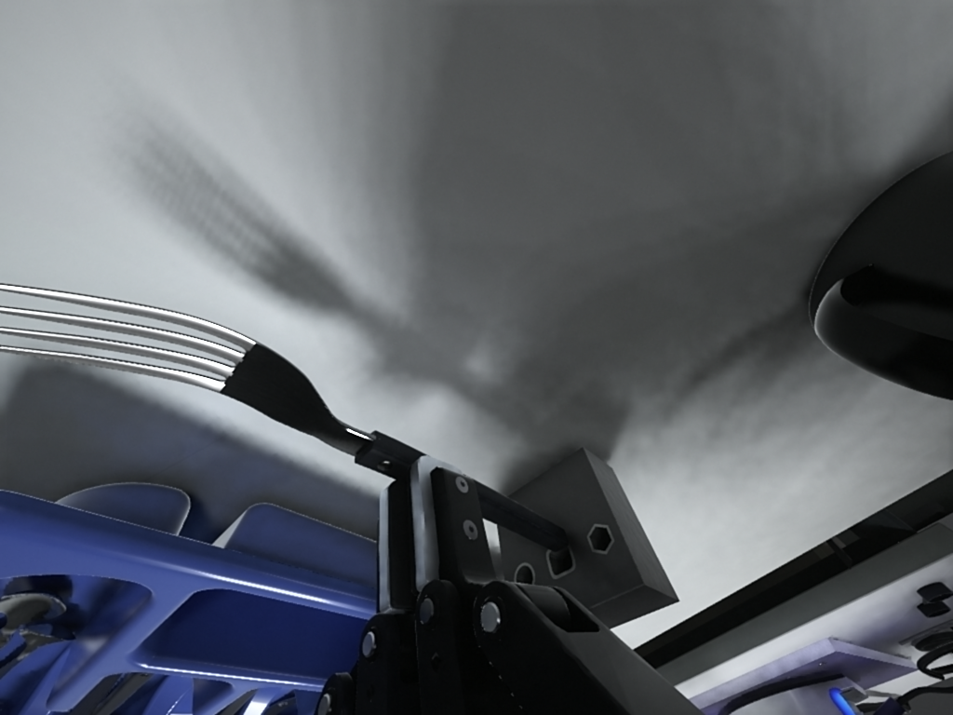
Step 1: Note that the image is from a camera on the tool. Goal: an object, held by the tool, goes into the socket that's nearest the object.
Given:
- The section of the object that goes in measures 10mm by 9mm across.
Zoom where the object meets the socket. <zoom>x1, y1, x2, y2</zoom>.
<zoom>510, 490, 620, 600</zoom>
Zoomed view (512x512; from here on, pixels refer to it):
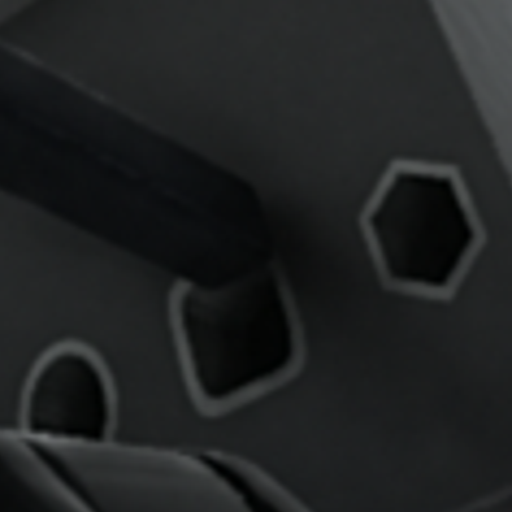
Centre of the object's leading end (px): (231, 237)
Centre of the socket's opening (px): (234, 324)
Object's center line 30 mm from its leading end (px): (45, 149)
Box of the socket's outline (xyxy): [174, 244, 299, 407]
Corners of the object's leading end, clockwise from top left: (183, 215), (256, 175), (283, 260), (206, 299)
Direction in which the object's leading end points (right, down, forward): [0.71, 0.54, 0.46]
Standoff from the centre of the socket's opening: 1.1 mm
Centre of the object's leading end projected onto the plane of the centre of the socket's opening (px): (238, 240)
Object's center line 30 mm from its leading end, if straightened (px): (41, 145)

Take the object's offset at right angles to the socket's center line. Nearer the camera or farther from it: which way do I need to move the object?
Nearer the camera.
